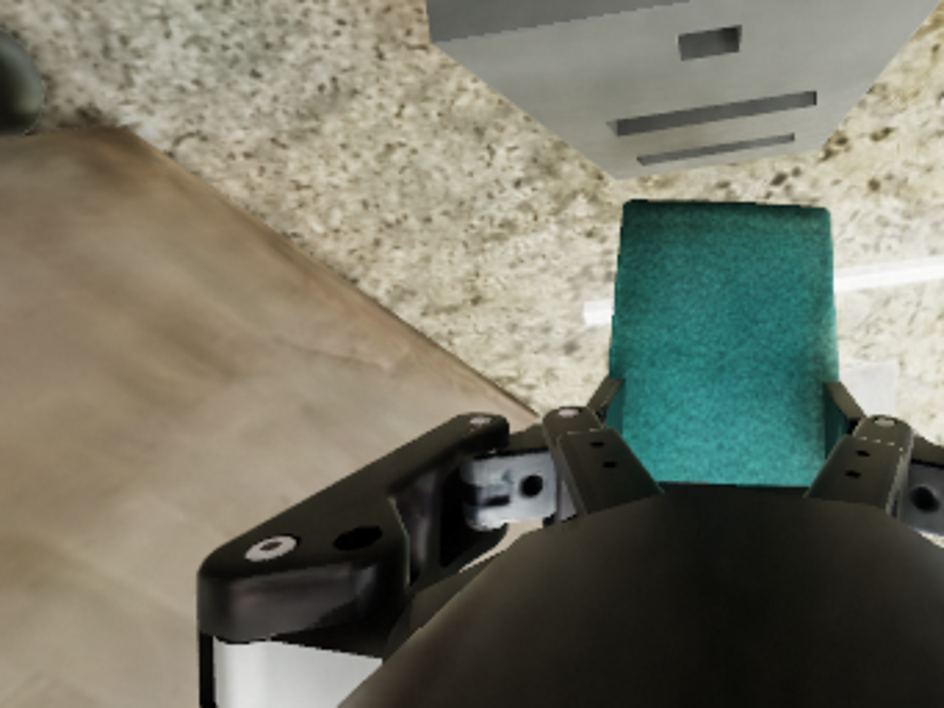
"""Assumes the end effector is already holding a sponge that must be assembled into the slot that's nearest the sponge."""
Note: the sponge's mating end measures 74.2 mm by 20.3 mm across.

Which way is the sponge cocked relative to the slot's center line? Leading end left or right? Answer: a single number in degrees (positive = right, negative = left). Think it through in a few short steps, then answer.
Leading end at (729, 209)
50 mm back along its center line: (726, 353)
If it were straight, that would be at (749, 350)
The difference has a component of 22.4 px left
At about 2.95 px/mm, that's 22.4 / 2.95 = 7.6 mm
Its tail end leans asin(7.6 / 50) = 9° that way, so its leading end points right
Answer: +9
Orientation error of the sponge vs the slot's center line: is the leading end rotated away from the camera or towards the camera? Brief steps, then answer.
If it were straight, the sponge would be seen about 84° from end-on
It's seen about 70° from end-on
Its tail end leans 84 - 70 = 14° towards the camera, so its leading end points away from the camera
Answer: Away
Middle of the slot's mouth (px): (715, 113)
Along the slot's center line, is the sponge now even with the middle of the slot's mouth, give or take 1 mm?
No
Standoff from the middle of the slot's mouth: 34.1 mm
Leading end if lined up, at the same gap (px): (729, 209)
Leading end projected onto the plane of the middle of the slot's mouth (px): (714, 114)
